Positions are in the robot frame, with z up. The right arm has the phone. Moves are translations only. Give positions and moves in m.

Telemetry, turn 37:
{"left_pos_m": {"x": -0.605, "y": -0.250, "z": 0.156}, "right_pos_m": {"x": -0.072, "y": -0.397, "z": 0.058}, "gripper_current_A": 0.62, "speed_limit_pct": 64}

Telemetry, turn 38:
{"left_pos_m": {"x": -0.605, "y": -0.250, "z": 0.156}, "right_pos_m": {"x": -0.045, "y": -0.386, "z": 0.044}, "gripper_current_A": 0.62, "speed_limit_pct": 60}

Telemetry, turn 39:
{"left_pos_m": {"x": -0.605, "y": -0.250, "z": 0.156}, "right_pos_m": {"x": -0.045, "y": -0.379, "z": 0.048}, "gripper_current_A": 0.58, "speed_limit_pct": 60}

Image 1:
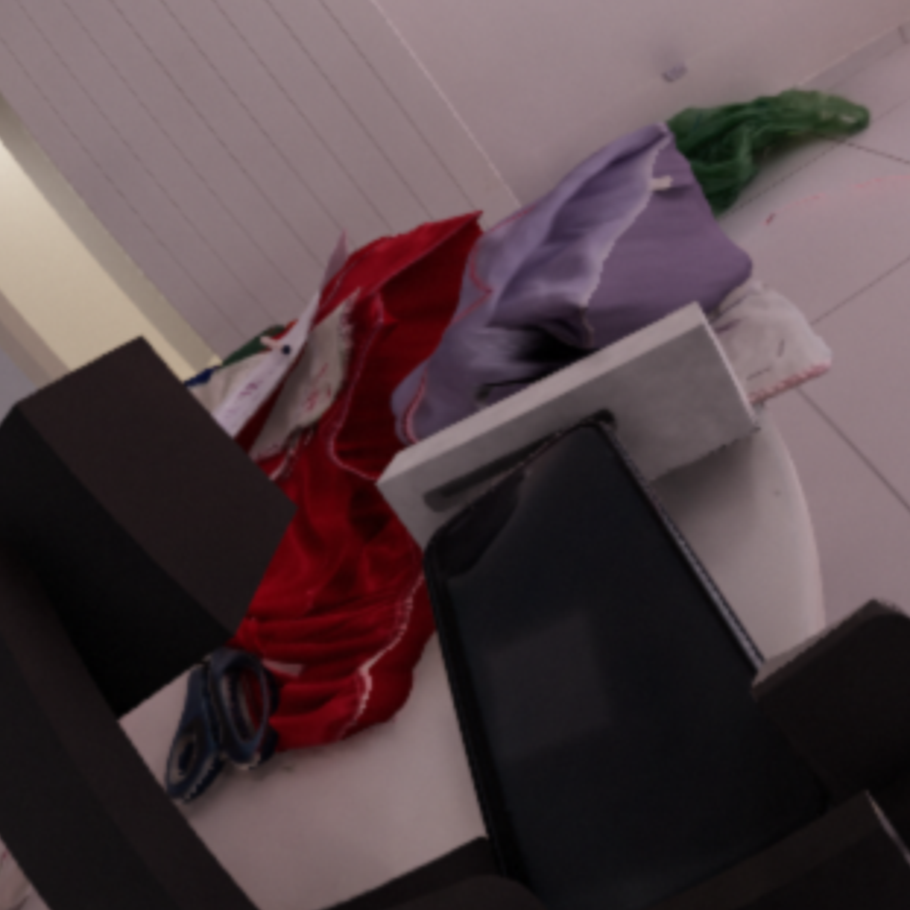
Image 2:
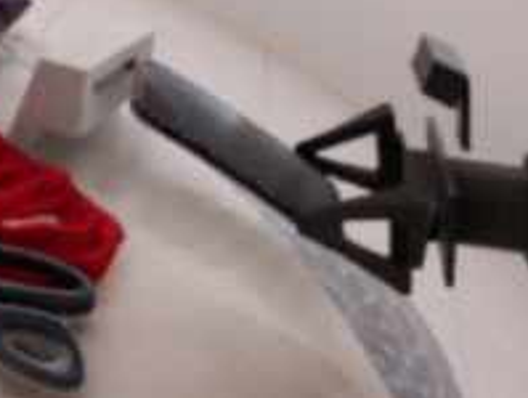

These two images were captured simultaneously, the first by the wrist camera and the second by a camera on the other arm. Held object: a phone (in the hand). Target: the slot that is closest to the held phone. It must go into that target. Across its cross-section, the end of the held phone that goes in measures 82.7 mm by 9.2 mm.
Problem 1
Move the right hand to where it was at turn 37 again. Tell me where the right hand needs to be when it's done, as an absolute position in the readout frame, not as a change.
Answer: {"x": -0.072, "y": -0.397, "z": 0.058}
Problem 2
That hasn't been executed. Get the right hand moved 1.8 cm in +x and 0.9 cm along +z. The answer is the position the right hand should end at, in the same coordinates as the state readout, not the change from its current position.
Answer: {"x": -0.027, "y": -0.379, "z": 0.057}
